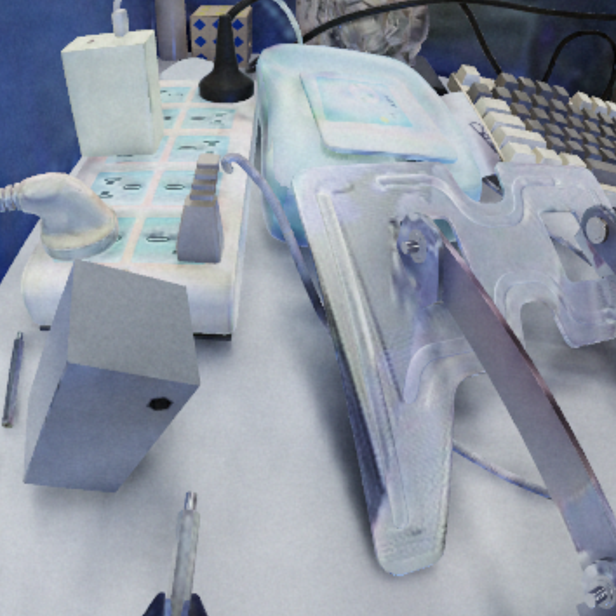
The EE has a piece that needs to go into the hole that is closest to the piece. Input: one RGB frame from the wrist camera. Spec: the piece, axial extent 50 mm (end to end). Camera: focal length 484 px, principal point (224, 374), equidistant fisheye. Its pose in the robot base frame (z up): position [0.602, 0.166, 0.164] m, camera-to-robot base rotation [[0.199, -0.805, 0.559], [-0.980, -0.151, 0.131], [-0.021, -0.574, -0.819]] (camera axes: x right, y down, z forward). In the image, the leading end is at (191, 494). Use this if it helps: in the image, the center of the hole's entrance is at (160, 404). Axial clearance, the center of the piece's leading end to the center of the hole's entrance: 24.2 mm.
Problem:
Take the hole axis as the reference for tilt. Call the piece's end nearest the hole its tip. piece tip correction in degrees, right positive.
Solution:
-13

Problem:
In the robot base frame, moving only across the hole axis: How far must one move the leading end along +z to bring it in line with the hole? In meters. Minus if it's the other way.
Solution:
0.005

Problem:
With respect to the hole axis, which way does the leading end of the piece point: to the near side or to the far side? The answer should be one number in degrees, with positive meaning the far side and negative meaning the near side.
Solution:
7

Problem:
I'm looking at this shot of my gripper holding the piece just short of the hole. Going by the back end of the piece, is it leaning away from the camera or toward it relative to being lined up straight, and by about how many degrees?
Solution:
Toward the camera, 7°

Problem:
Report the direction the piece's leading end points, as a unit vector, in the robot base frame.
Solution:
[0.98, 0.13, -0.13]

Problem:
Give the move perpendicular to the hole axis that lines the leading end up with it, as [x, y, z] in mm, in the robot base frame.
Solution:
[-1.8, 4.9, 5.4]

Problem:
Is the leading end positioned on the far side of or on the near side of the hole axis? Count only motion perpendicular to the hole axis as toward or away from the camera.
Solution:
Far side

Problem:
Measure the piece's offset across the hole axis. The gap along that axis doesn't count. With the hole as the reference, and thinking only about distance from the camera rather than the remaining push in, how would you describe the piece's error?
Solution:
Further from the camera than the target

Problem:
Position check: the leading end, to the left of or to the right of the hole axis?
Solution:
Right

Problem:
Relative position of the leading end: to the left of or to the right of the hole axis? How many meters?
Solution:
0.005 m right
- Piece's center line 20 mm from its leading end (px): (182, 569)
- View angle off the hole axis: 58°
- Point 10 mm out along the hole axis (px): (163, 437)
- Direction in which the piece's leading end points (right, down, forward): [0.08, -0.73, 0.68]
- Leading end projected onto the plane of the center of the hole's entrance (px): (181, 411)
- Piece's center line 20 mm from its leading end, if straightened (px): (202, 571)
